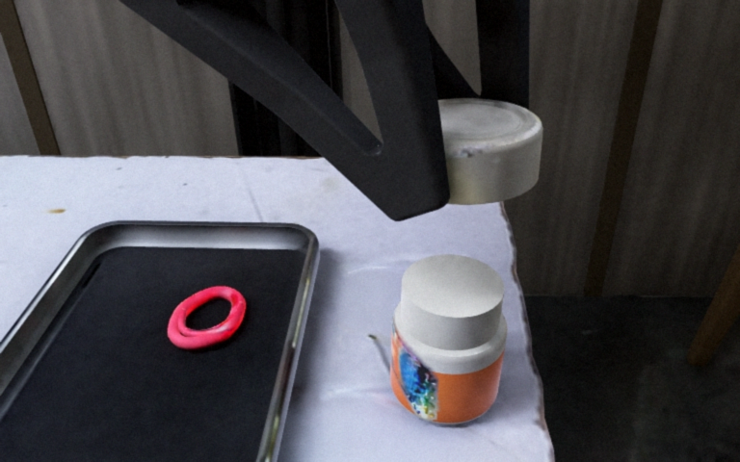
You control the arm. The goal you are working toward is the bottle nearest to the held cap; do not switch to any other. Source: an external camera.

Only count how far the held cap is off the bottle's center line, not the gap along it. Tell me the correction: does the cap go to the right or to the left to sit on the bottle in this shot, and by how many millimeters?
To the left, 0.9 millimeters
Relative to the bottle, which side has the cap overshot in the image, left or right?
Right
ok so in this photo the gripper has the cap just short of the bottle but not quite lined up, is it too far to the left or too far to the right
too far to the right
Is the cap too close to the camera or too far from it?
Too far
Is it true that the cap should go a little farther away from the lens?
No
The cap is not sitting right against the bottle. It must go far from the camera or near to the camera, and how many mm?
Near to the camera, by 1.7 mm.
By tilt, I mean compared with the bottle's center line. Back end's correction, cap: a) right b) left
a
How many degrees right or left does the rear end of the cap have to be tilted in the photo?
3° right.
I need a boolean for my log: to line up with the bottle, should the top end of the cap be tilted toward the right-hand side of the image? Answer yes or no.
yes
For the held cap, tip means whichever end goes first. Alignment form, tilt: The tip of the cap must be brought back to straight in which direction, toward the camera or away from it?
The tip must be brought back 5° away from the camera.
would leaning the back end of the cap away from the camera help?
no
